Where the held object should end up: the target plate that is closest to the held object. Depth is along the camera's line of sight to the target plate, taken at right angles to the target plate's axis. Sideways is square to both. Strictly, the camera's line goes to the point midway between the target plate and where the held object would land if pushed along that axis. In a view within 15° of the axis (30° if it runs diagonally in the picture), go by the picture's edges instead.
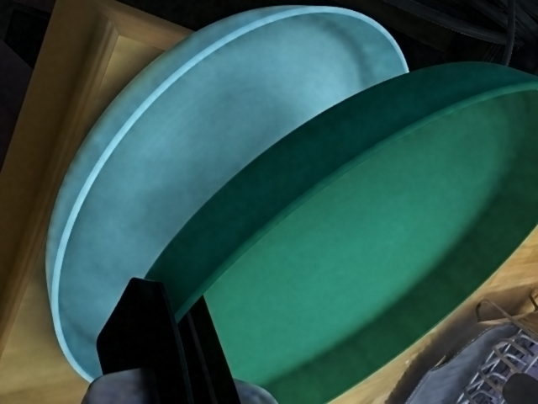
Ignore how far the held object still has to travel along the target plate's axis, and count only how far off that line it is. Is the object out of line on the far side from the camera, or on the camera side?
On the camera side, 10 mm.

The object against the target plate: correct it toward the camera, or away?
away

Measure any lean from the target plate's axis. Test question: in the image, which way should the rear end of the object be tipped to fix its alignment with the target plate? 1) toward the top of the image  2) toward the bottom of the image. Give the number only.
1

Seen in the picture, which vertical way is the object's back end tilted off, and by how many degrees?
Down, 12°

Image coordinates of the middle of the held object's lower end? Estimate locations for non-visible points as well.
(337, 259)

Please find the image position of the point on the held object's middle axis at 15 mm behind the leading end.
(361, 290)

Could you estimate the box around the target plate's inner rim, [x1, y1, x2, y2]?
[58, 12, 409, 393]

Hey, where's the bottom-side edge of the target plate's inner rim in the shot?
(130, 394)

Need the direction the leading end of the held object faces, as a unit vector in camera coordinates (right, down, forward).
[-0.51, -0.69, 0.52]

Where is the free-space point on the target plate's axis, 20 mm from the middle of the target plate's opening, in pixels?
(299, 254)

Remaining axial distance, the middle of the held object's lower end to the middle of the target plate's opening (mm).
38 mm

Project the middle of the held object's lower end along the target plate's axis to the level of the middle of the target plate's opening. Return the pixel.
(270, 205)

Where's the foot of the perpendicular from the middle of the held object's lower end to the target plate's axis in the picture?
(332, 282)
